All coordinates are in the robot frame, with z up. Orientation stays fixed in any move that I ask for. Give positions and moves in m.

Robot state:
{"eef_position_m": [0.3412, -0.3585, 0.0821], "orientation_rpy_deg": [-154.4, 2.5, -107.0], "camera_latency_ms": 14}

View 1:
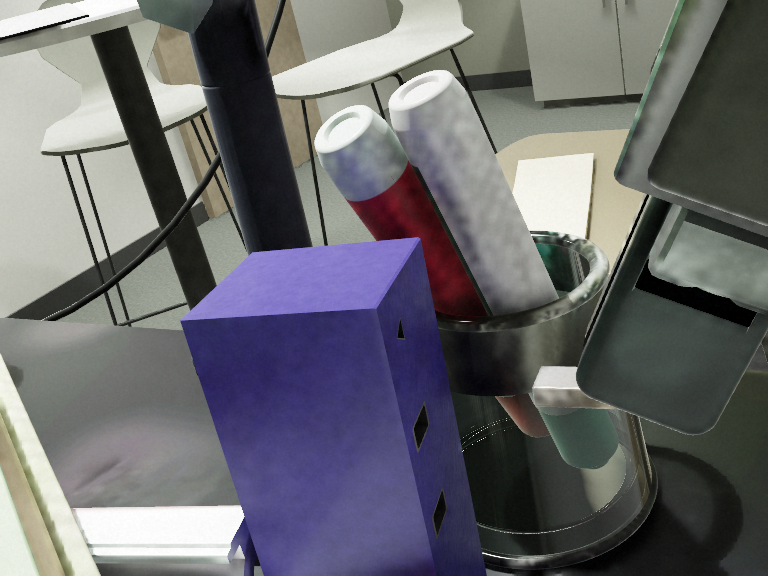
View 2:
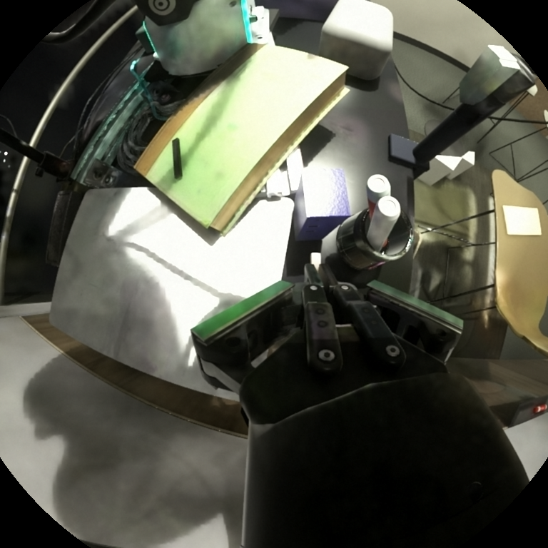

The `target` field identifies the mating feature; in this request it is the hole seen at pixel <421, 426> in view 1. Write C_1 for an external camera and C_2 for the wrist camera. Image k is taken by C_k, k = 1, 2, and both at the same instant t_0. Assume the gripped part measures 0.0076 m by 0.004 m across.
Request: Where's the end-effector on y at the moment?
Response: -0.3585
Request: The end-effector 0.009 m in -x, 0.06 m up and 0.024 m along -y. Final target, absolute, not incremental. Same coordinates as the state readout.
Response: [0.3322, -0.3825, 0.1421]
